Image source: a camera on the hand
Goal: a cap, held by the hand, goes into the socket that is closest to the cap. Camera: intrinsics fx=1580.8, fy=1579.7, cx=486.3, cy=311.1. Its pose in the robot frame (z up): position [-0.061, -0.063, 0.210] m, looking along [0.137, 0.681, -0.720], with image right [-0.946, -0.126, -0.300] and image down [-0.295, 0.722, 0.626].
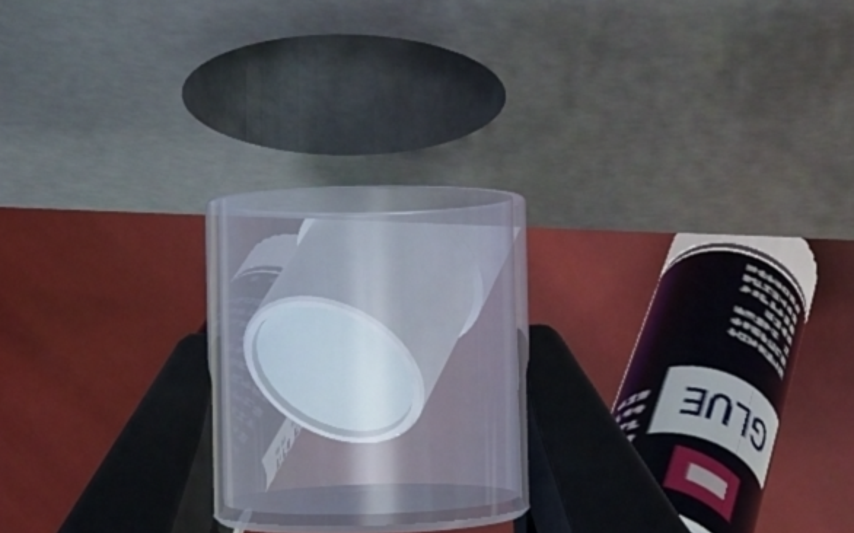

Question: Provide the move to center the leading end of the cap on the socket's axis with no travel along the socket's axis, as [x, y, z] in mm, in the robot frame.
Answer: [1.5, 0.1, 0.6]
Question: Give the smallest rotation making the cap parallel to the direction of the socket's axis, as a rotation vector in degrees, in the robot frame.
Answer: [12, 2, 4]
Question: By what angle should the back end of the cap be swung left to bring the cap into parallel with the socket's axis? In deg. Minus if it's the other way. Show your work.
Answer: Leading end at (366, 200)
20 mm back along its center line: (371, 454)
If it were straight, that would be at (368, 451)
The difference has a component of 3.6 px right
At about 12.97 px/mm, that's 3.6 / 12.97 = 0.3 mm
Its back end leans asin(0.3 / 20) = 1° that way, so its leading end points left
So: 1
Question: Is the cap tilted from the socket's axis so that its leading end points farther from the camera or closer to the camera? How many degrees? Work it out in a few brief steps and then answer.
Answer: If it were straight, the cap would be seen about 72° from end-on
It's seen about 85° from end-on
Its back end leans 85 - 72 = 13° farther from the camera, so its leading end points closer to the camera
So: closer, 13°
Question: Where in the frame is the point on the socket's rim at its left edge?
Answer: (182, 100)
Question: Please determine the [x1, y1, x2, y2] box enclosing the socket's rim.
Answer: [181, 34, 505, 155]
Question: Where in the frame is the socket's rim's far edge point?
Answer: (346, 155)
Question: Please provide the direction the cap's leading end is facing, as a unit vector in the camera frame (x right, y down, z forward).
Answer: [-0.02, -1.00, 0.01]
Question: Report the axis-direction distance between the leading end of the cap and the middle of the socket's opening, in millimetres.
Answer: 8.4 mm
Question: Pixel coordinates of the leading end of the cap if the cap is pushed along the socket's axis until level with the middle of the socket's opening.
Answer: (365, 100)
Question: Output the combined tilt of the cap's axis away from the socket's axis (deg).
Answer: 13°
